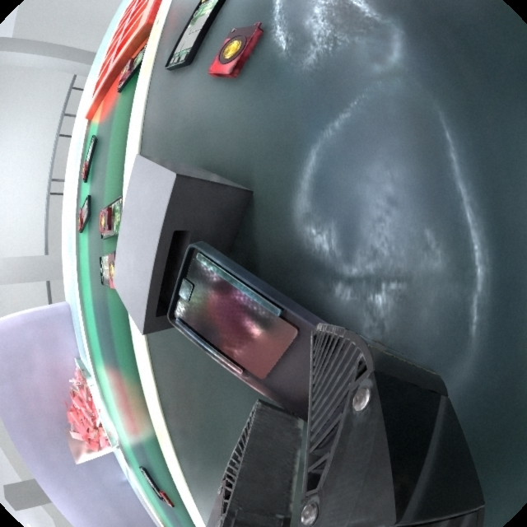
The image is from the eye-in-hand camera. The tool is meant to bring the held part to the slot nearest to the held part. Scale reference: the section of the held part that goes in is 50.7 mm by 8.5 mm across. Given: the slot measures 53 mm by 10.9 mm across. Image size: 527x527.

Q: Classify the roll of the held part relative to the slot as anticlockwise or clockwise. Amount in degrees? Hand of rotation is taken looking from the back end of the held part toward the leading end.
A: 2 deg anticlockwise
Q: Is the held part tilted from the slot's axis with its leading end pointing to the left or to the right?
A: left
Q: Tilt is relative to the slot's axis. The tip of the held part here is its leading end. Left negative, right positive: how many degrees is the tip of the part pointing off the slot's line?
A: -8°
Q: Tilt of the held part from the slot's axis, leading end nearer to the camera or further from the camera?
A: nearer
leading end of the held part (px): (180, 281)
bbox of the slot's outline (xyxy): [155, 230, 192, 317]
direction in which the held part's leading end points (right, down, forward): [-0.81, -0.53, 0.24]
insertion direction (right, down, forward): [-0.70, -0.50, 0.51]
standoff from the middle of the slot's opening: 6.8 mm
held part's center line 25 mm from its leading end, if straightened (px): (208, 311)
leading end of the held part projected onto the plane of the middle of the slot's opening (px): (174, 274)
